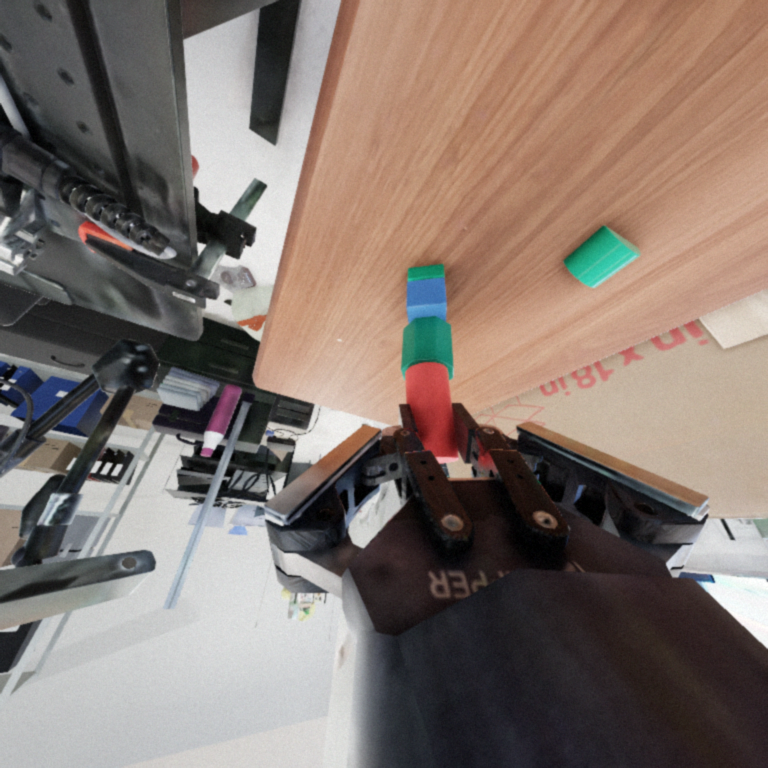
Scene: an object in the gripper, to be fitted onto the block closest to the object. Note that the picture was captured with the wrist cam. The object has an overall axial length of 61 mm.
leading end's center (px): [426, 372]
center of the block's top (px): [427, 374]
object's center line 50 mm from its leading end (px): [432, 443]
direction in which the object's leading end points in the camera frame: [-0.01, -0.91, 0.41]
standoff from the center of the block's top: 3.3 mm
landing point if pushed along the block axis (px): [426, 368]

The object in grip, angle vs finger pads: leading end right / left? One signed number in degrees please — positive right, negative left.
0

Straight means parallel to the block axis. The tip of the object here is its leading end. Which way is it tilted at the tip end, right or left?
left

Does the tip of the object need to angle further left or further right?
Further right

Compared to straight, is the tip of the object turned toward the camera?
Yes

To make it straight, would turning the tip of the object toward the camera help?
No

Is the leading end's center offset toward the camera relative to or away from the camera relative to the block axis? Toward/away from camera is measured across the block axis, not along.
toward

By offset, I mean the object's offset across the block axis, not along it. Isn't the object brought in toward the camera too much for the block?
Yes
